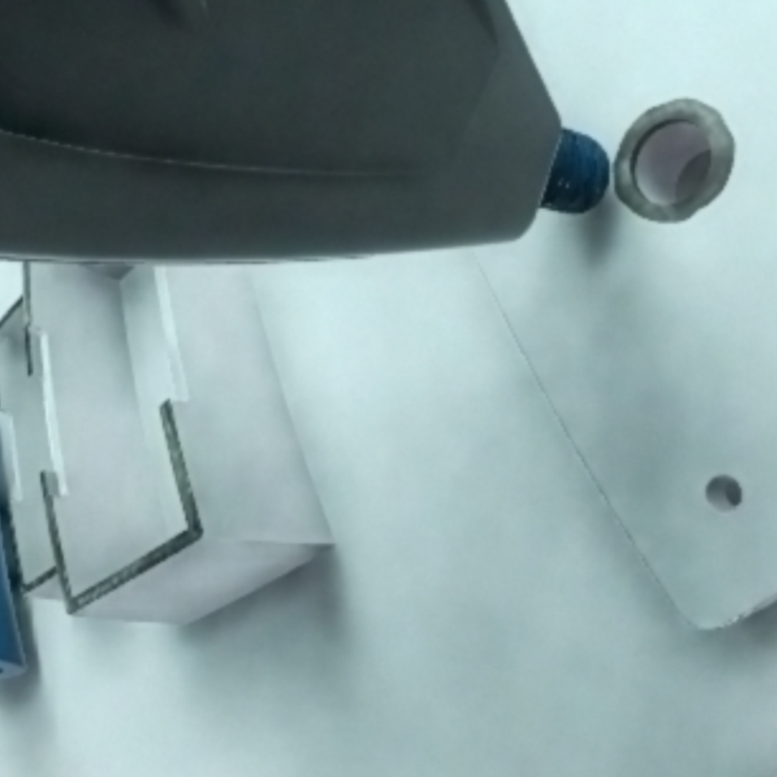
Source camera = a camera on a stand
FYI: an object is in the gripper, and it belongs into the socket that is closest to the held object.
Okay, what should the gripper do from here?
Swing the object's tail end 7° toward the top of the picture and 6° away from the viewer, pivoting on its leading end. Shift the object 5.7 mm toward the top of the picture and 6.5 mm toward the viewer. Then guide it straight in.

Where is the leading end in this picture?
(578, 174)

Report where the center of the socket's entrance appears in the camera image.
(669, 161)

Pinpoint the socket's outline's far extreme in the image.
(636, 143)

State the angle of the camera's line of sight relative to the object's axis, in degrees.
33

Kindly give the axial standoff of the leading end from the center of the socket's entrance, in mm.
3.1

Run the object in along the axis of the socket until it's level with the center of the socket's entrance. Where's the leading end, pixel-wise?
(594, 183)
